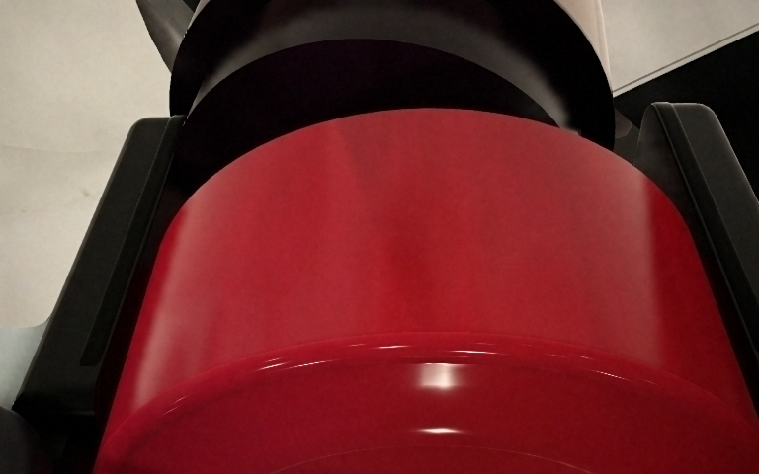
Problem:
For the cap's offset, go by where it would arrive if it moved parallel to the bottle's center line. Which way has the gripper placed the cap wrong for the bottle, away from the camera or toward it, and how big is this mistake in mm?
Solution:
Away from the camera, 2 mm.
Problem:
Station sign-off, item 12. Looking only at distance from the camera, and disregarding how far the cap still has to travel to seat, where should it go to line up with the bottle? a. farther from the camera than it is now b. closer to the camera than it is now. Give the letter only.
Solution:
b
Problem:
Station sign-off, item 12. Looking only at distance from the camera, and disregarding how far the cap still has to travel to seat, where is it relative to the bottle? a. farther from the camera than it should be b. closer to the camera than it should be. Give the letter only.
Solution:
a
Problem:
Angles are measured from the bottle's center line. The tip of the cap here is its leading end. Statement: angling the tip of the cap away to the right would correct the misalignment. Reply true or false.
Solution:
true
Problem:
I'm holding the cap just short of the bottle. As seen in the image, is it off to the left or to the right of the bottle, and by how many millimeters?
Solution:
To the right, 6 mm
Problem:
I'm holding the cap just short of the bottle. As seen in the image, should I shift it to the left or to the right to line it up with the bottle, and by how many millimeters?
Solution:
To the left, 6 mm
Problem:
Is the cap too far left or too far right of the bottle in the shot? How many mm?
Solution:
Right, 6 mm
